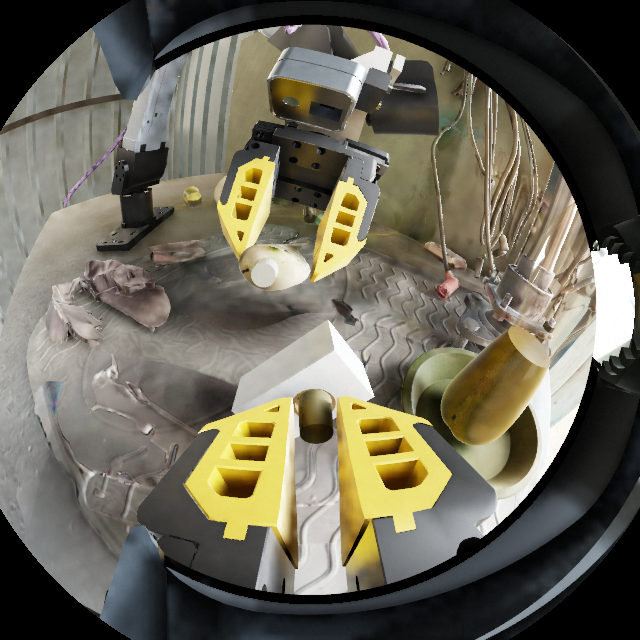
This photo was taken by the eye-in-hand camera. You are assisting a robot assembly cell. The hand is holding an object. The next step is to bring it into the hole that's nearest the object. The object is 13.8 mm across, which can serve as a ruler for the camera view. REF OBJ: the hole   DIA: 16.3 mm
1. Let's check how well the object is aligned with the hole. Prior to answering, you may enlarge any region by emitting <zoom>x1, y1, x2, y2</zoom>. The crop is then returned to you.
<zoom>250, 320, 370, 440</zoom>
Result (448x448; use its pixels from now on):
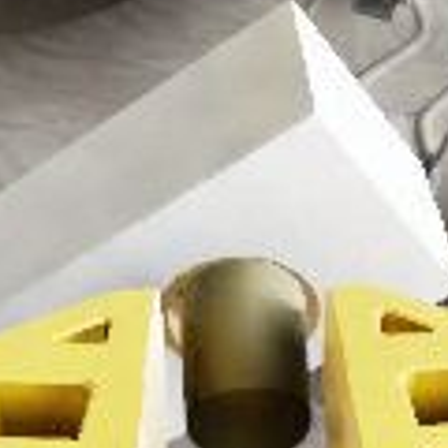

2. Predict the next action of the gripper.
Move the object 6.4 mm farther from the camera. Then slide it straight in.
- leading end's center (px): [241, 303]
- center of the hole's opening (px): [238, 317]
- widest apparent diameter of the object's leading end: 125 px
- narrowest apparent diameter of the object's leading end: 89 px
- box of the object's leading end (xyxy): [178, 256, 303, 345]
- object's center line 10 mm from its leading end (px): [245, 368]
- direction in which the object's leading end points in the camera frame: [-0.05, -0.43, 0.90]
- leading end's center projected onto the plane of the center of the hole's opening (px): [239, 278]
